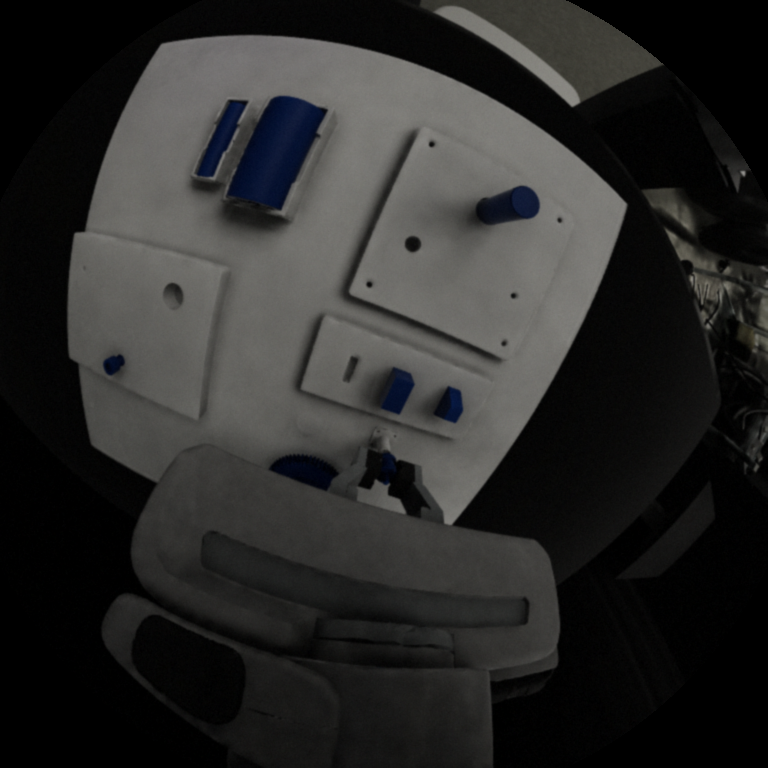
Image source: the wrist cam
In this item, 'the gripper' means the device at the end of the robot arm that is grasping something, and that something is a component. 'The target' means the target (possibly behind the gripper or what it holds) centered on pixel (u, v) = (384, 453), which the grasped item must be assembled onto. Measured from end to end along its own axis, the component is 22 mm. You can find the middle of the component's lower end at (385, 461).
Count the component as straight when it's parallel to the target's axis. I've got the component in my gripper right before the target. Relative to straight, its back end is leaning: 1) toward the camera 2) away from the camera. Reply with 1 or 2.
1
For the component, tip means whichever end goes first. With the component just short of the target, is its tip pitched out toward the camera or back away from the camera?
Back away from the camera
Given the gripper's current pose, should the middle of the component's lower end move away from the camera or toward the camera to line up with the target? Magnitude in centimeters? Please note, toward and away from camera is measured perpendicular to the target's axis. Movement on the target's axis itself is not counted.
0.21 cm away
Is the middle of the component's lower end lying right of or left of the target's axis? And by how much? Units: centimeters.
0.03 cm right
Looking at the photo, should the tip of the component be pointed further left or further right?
It should be pointed further left.
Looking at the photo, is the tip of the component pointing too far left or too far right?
It's pointing too far right.
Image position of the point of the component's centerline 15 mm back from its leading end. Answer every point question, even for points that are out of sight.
(385, 475)
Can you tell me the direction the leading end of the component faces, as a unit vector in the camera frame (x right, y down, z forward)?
[-0.01, -0.35, 0.94]
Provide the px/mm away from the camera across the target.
1.2
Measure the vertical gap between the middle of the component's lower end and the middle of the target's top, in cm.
1.08
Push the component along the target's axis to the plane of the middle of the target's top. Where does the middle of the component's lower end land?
(384, 450)
